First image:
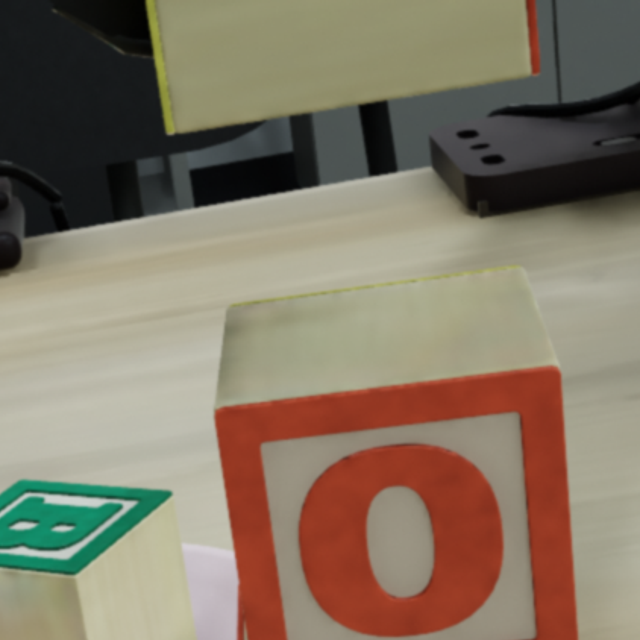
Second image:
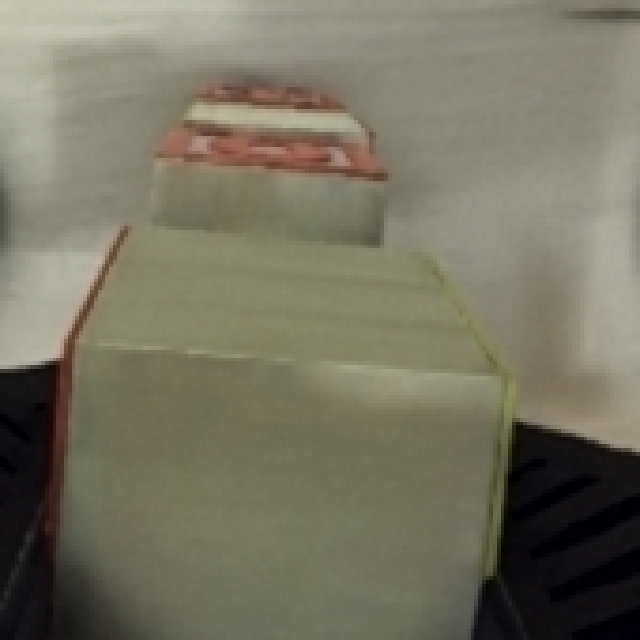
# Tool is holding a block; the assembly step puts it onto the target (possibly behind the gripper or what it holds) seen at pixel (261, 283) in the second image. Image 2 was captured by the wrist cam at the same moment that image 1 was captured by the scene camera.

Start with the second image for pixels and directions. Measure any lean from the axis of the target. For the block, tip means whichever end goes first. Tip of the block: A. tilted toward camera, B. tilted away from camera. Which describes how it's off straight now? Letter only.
A
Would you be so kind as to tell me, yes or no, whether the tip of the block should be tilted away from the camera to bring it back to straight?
Yes
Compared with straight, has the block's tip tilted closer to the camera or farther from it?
Closer to the camera.
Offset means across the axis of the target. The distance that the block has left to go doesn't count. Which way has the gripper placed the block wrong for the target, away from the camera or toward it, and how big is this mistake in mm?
Away from the camera, 3.2 mm.
